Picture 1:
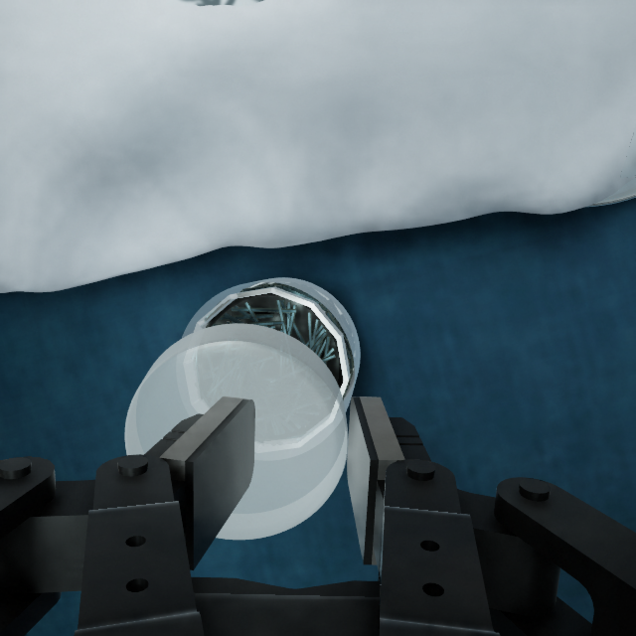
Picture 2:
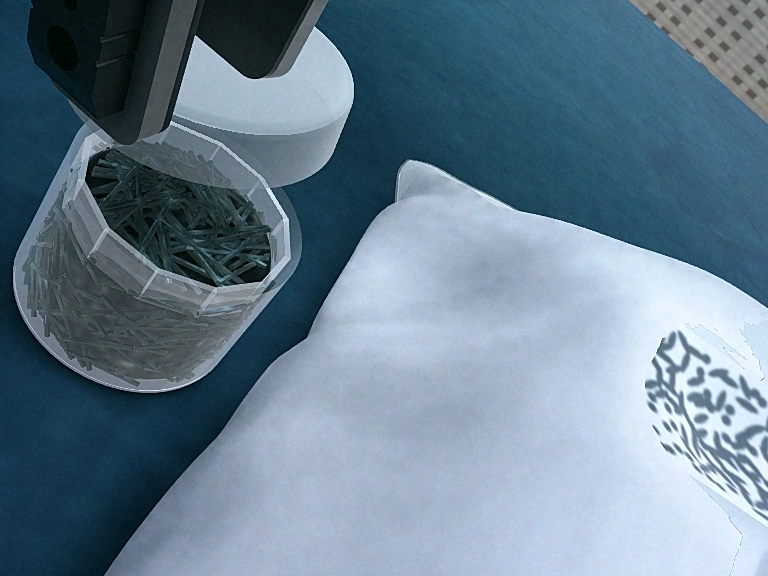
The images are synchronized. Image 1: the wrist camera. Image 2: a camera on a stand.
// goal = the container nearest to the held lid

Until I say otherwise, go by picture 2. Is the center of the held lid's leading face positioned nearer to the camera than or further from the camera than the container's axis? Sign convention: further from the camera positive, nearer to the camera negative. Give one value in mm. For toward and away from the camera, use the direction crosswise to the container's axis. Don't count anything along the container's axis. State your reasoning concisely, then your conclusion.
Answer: Picture 2: leading end at (206, 98), container at (192, 200)
Picture 1: leading end at (241, 423), container at (264, 371)
Let g be the gap along the axis, d the offset away from picture 2's camera, and s the offset to the right in picture 2
s ≈ -8.4 mm
In picture 2 it looks 18.6 mm out along the axis: 0.78 g + 0.62 d + 0.02 s = 18.6
In picture 1 it looks 13.4 mm out along the axis: 0.26 g + 0.9 d - 0.34 s = 13.4
Solving: g = 19.1 mm, d = 6.2 mm
So: +6.2
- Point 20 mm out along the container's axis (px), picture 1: (249, 385)
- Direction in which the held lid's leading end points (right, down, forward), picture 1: [-0.02, -0.30, 0.96]
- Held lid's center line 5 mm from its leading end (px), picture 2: (212, 76)
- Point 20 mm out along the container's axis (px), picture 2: (237, 133)
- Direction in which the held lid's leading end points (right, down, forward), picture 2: [-0.35, 0.68, 0.65]
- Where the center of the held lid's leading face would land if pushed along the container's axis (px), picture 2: (166, 163)
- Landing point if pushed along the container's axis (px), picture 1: (256, 406)

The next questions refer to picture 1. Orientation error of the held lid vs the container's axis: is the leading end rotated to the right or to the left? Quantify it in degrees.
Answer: Left, 7 degrees

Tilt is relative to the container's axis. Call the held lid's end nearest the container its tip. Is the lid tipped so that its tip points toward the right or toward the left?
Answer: Its tip points toward the left.
